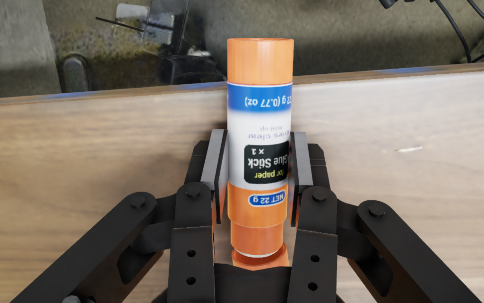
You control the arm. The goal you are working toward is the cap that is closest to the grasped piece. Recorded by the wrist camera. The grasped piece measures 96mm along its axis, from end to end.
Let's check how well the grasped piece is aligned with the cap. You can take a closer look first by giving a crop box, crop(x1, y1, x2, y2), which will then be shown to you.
crop(120, 30, 370, 280)
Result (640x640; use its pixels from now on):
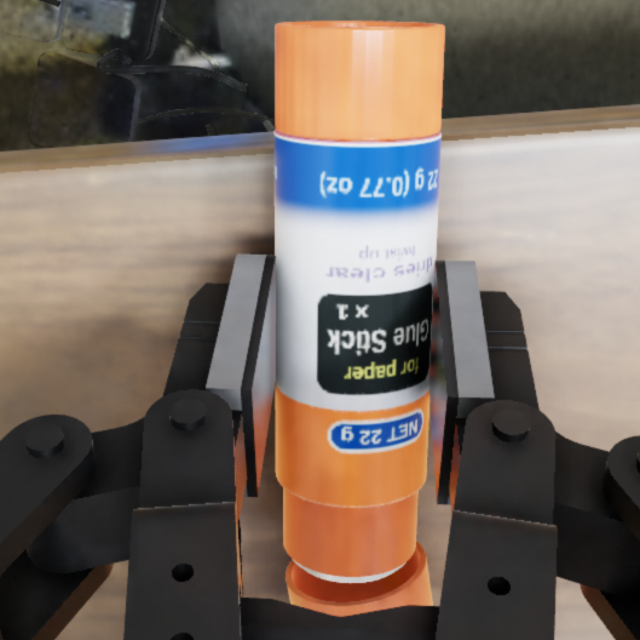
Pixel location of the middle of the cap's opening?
(355, 564)
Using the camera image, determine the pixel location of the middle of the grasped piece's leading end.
(349, 552)
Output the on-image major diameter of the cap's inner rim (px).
131
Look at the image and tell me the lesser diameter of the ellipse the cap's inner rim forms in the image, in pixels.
69
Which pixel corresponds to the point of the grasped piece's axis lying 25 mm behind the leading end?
(351, 430)
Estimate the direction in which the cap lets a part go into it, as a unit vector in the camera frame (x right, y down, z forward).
[0.16, 0.94, 0.29]
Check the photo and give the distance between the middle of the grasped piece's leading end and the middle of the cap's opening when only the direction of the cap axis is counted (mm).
4.9
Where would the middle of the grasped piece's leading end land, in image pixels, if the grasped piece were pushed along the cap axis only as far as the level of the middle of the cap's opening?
(353, 575)
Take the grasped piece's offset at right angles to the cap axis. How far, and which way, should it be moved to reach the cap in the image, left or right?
0.8 mm right
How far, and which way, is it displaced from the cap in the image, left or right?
0.8 mm left
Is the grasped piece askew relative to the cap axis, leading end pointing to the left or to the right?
Left
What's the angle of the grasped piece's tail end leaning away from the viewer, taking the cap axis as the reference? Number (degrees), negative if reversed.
-1.0
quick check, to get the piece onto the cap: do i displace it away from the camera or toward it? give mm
away from the camera, 3.8 mm
